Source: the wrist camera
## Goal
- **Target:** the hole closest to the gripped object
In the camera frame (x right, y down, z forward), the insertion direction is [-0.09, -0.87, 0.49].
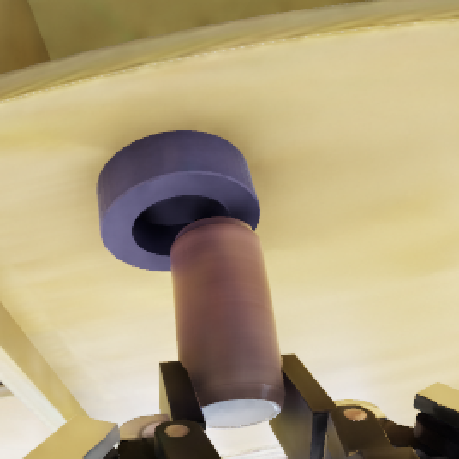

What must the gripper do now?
Tilt the gripped object's tail end 4° to the right, pivoting on its leading end. Move the gripped object 8.7 mm to the left and 8.3 mm nearer to the camera. Then push it straight in.

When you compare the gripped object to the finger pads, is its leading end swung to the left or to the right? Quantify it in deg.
2° right
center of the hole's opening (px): (181, 227)
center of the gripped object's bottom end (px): (214, 240)
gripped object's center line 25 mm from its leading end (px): (224, 314)
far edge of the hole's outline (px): (187, 254)
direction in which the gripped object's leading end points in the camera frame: [-0.02, -0.88, 0.48]

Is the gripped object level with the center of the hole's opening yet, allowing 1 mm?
yes
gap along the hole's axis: 1.0 mm
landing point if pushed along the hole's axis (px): (214, 238)
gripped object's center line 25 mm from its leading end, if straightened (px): (230, 313)
